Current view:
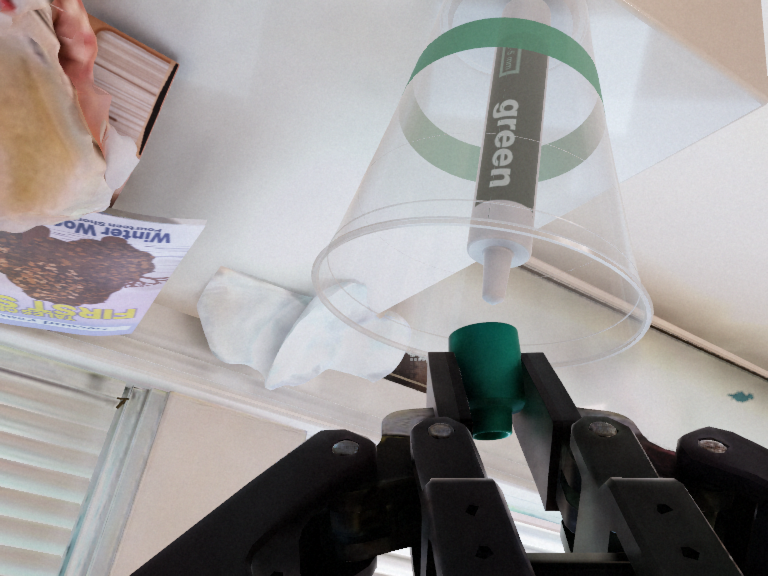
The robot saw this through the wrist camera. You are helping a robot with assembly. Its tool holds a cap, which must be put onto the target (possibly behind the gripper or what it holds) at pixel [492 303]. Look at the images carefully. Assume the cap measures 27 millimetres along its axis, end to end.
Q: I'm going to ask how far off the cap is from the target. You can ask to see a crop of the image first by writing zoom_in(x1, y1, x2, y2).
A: zoom_in(400, 250, 570, 420)
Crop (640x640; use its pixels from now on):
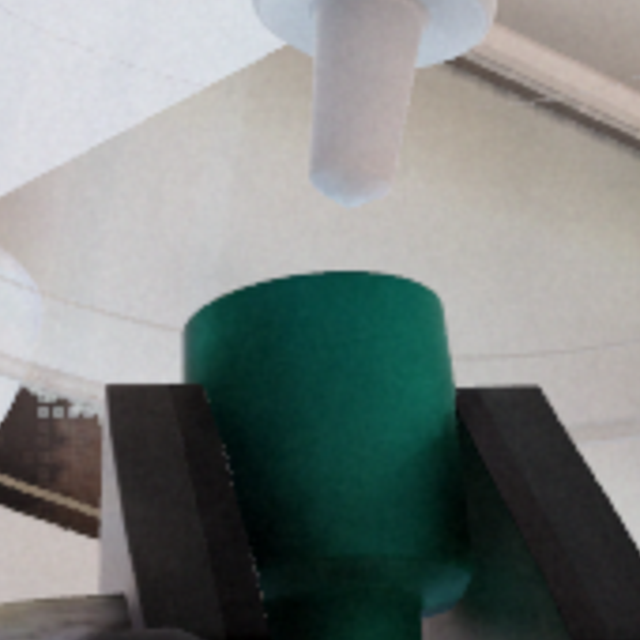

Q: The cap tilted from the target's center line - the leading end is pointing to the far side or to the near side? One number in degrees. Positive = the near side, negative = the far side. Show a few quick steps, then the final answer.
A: If it were straight, the cap would be seen about 68° from end-on
It's seen about 67° from end-on
Its back end leans 68 - 67 = 1° to the near side, so its leading end points to the far side
So: -1

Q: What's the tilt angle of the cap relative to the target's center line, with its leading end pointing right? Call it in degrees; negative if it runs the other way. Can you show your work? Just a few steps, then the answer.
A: Leading end at (310, 315)
20 mm back along its center line: (333, 592)
If it were straight, that would be at (275, 590)
The difference has a component of 57.4 px right
At about 15.21 px/mm, that's 57.4 / 15.21 = 3.8 mm
Its back end leans asin(3.8 / 20) = 11° that way, so its leading end points left
So: -11

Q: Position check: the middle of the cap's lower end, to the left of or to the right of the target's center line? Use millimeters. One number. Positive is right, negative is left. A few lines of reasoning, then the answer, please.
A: Leading end at (310, 315), target at (347, 201)
Gap along the axis ≈ 9.0 mm
Pushed straight on, it lands at (324, 199)
Its miss has a component of 23.0 px left
Scale that way ≈ 14.13 px/mm
Offset = 23.0 / 14.13 = 1.6 mm
So: -1.6
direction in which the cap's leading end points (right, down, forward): [-0.01, -0.89, 0.45]
